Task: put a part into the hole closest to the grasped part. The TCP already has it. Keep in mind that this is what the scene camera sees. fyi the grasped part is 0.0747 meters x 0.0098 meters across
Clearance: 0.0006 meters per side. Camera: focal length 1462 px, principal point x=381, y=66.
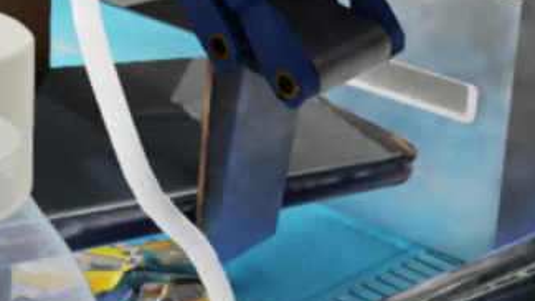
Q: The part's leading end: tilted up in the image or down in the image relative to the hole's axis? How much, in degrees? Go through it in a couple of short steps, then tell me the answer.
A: Leading end at x=329, y=115
50 mm back along its center line: x=216, y=130
If it were straight, that would be at x=210, y=157
The difference has a component of 23.5 px up in the image
At about 3.78 px/mm, that's 23.5 / 3.78 = 6.2 mm
Its tail end leans asin(6.2 / 50) = 7° that way, so its leading end points down in the image
Answer: 7° down

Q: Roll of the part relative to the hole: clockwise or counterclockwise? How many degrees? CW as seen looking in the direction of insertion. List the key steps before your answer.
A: Across its leading end, its midline runs from x=325, y=129 to x=334, y=101
Matched to the hole, that would run from x=327, y=130 to x=332, y=100
So it's rolled about 8° clockwise
Answer: 8° clockwise

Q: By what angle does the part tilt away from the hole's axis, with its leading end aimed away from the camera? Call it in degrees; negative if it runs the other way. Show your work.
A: If it were straight, the part would be seen about 42° from end-on
It's seen about 37° from end-on
Its tail end leans 42 - 37 = 5° towards the camera, so its leading end points away from the camera
Answer: 5
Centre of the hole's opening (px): x=364, y=71
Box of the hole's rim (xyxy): [269, 25, 469, 121]
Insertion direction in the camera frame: [0.61, -0.19, 0.77]
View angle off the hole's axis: 40°
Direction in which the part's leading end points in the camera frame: [0.57, -0.05, 0.82]
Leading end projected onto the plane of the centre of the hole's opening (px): x=373, y=100
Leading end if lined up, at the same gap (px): x=320, y=85
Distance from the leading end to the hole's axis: 9.3 mm
